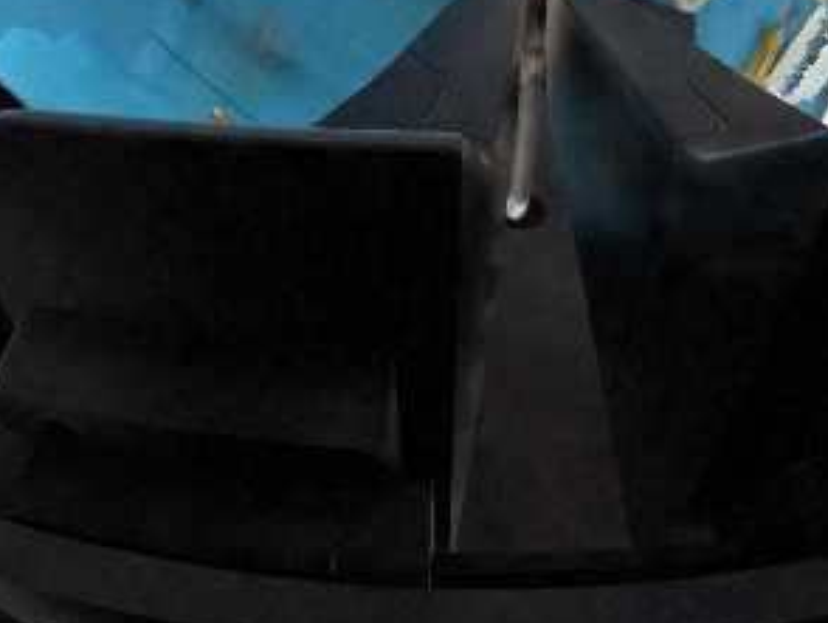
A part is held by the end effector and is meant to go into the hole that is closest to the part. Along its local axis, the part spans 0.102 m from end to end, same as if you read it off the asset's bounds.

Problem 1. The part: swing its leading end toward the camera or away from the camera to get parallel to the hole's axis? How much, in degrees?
Toward, 6°

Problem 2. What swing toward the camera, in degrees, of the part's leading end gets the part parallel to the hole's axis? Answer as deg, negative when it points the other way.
6

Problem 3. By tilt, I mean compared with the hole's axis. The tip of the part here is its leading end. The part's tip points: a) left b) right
b

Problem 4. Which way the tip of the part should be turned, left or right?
It should be turned to the left.

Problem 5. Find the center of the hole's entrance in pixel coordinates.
[516, 208]

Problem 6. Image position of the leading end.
[514, 211]

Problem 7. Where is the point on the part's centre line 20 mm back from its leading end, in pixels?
[523, 116]

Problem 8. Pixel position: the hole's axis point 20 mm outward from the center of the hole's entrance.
[551, 112]

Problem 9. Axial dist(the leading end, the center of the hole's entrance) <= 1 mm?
Yes

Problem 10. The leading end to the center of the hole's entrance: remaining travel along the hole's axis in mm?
1.0 mm

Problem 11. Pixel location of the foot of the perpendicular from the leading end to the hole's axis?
[518, 203]

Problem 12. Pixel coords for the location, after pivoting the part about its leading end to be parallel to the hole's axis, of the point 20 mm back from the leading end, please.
[549, 114]

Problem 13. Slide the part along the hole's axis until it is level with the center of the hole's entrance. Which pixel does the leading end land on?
[512, 215]

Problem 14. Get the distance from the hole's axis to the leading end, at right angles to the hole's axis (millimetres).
2.3 mm
